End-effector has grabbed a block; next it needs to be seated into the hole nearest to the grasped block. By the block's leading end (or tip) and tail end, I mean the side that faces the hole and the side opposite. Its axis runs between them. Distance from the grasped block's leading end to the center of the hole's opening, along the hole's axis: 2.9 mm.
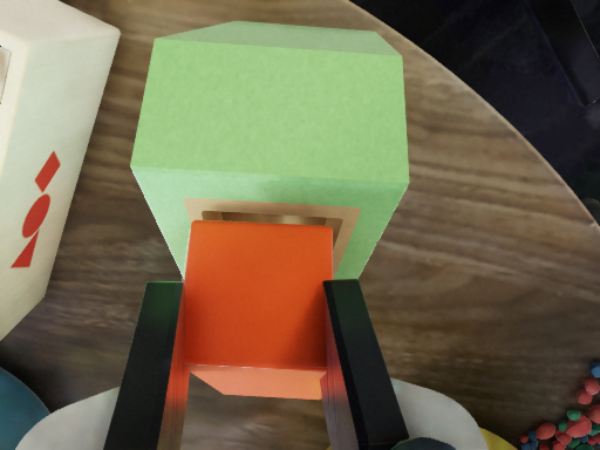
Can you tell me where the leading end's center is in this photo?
[270, 268]
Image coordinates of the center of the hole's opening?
[271, 262]
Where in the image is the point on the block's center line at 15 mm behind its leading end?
[266, 326]
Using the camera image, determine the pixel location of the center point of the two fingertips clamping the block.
[255, 320]
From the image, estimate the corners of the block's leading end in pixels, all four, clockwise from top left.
[190, 217], [333, 224], [323, 301], [229, 296]
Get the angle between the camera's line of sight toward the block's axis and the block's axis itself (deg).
72
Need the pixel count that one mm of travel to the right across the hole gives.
3.8
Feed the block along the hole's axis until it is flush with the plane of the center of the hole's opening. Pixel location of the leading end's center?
[271, 257]
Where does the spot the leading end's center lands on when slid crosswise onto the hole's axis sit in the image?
[270, 272]
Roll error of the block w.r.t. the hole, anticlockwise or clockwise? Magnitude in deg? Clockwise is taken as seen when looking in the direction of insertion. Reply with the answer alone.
4° anticlockwise
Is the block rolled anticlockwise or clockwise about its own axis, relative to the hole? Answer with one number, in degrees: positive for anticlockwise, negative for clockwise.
4
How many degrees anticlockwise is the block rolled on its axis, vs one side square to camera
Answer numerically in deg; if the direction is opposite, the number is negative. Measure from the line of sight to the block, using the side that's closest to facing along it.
5
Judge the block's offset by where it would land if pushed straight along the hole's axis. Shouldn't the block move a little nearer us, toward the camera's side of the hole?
No
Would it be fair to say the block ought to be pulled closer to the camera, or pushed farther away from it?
pushed
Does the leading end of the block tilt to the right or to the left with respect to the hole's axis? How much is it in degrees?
1° right
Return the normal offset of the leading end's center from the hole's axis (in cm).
0.36
